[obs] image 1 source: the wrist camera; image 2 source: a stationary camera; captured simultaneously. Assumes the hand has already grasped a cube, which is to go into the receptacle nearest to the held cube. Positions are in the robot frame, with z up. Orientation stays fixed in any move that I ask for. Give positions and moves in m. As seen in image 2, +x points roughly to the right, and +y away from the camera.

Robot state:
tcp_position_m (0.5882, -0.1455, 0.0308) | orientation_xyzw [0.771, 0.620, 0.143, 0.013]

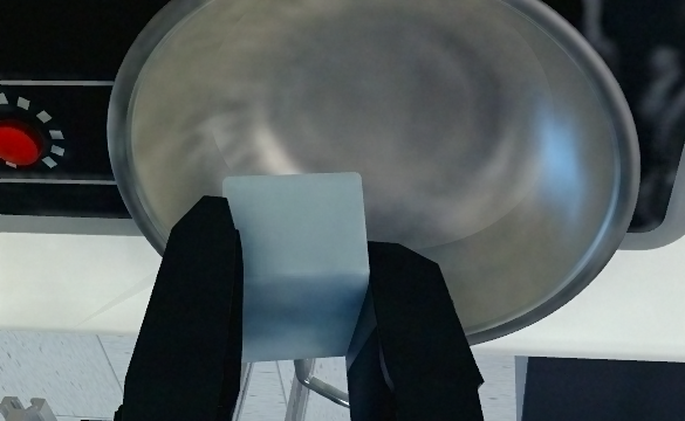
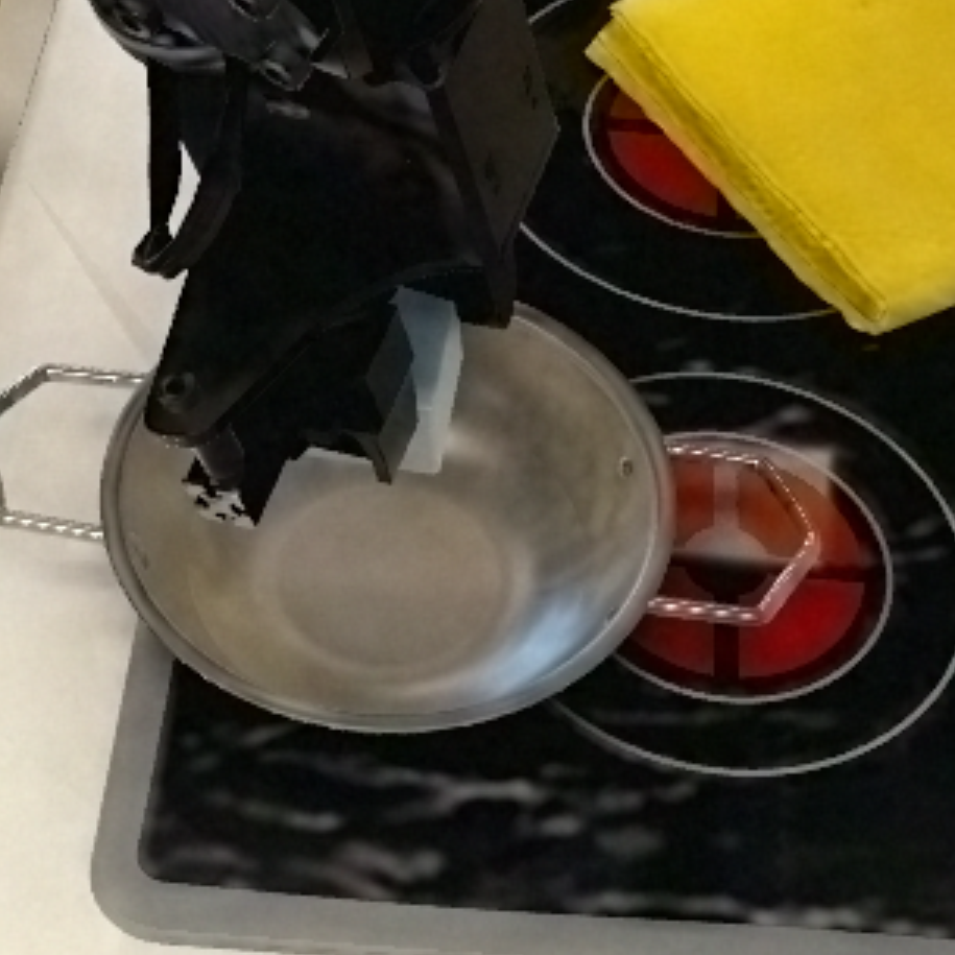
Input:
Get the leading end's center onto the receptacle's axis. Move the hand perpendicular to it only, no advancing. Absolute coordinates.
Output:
(0.5924, -0.1585, 0.0308)
